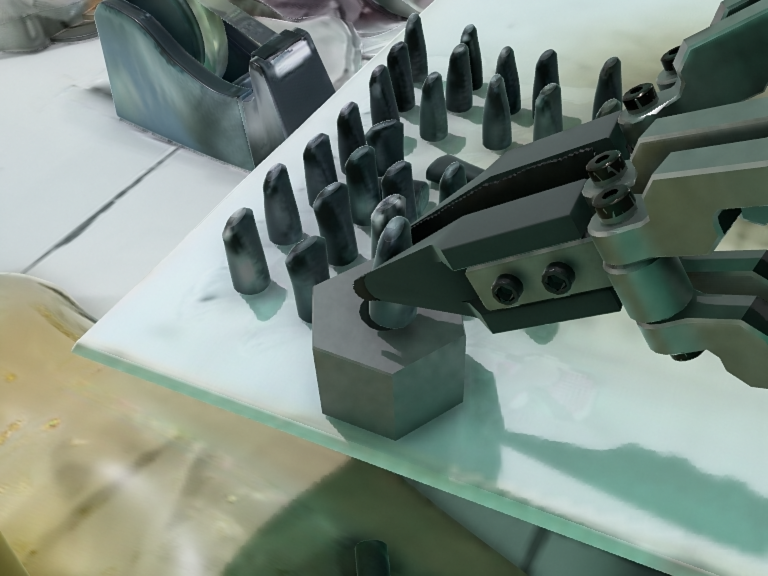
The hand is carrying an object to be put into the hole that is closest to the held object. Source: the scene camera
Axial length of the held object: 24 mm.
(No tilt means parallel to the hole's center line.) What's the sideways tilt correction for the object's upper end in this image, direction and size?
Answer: Left, 3°
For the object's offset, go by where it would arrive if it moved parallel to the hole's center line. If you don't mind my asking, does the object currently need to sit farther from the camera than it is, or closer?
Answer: farther
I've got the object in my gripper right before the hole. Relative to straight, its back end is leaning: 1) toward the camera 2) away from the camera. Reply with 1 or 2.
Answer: 2
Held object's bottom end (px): [393, 313]
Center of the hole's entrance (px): [386, 309]
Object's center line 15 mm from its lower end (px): [394, 263]
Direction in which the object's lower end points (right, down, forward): [-0.01, 0.75, 0.66]
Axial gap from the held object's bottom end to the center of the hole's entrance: 0.0027 m
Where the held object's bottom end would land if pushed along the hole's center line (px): [393, 321]
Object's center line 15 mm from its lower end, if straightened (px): [390, 265]
